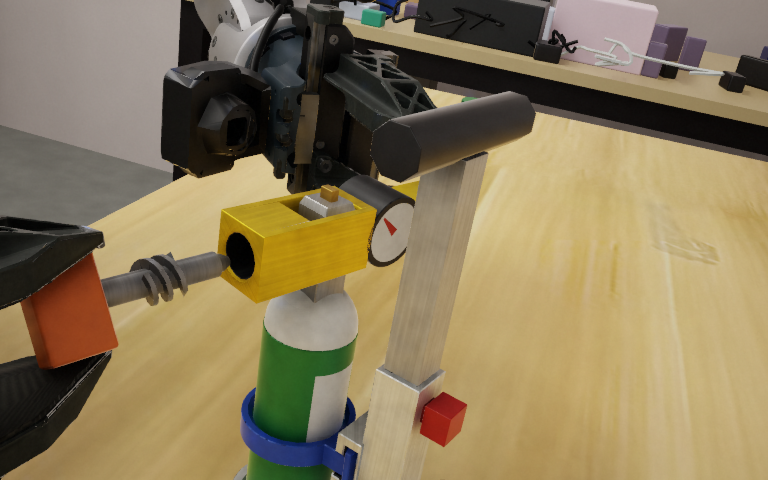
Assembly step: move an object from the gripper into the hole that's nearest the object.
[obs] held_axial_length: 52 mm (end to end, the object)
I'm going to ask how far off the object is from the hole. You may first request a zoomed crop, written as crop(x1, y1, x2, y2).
crop(140, 170, 290, 320)
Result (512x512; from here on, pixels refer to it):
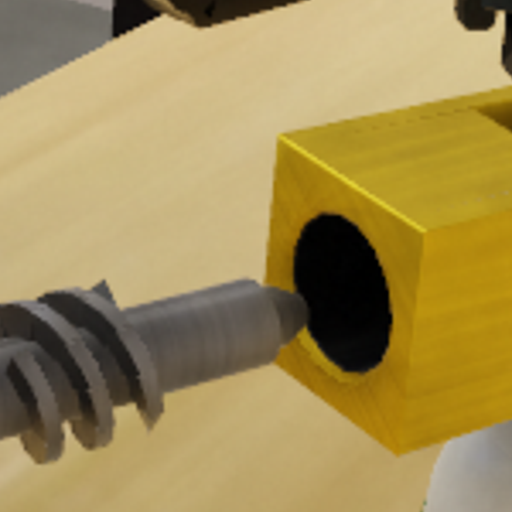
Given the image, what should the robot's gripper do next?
It's lined up and straight, so guide it straight in.
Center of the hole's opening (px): x=337, y=293
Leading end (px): x=302, y=309
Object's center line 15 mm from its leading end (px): x=131, y=354
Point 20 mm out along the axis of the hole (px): x=111, y=355
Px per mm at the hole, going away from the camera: 7.1
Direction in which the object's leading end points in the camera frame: [0.70, -0.21, 0.68]
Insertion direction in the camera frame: [0.69, -0.21, 0.69]
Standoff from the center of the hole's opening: 2 mm
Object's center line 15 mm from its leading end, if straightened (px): x=133, y=355
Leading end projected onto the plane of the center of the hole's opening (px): x=326, y=302
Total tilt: 1 degree
